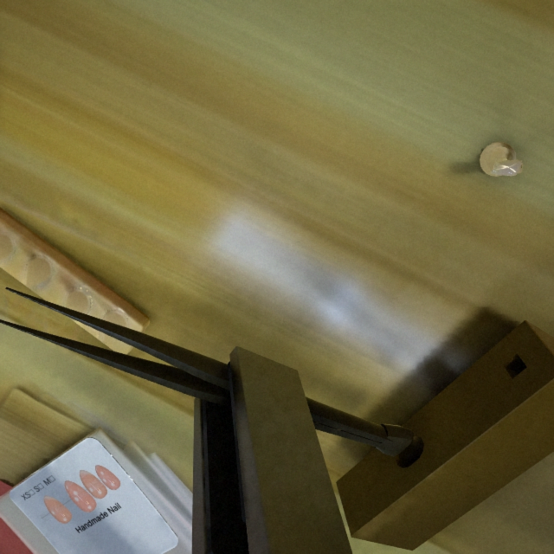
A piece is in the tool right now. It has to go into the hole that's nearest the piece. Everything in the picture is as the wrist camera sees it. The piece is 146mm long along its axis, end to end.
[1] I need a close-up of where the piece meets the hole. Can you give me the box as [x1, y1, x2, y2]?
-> [310, 340, 470, 500]
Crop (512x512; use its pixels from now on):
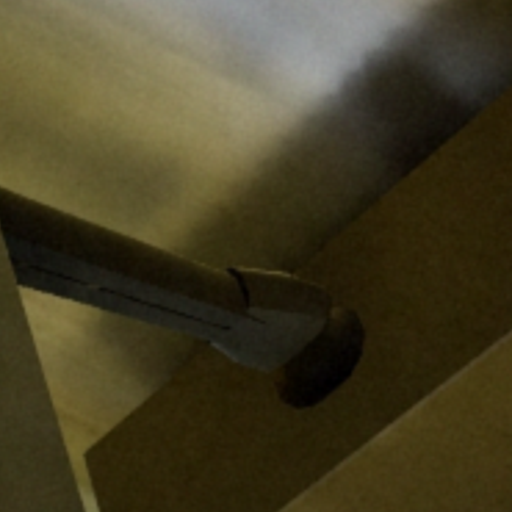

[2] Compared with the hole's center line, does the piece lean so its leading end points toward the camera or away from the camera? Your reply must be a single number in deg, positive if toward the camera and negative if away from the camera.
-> 1

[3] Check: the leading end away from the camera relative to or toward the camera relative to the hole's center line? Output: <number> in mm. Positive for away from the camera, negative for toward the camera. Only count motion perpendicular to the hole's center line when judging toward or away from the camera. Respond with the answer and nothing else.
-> -3

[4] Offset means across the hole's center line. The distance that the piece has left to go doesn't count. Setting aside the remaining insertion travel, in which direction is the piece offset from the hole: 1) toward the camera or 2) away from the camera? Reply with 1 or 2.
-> 1

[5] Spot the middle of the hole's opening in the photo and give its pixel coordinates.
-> (319, 358)

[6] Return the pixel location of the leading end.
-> (300, 331)

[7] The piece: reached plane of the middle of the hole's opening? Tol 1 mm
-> no

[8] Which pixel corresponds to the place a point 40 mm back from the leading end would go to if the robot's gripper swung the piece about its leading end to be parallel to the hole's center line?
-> (44, 241)

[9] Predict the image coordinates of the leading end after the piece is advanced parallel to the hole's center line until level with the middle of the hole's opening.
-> (339, 345)

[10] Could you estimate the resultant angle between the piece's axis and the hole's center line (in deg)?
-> 1°
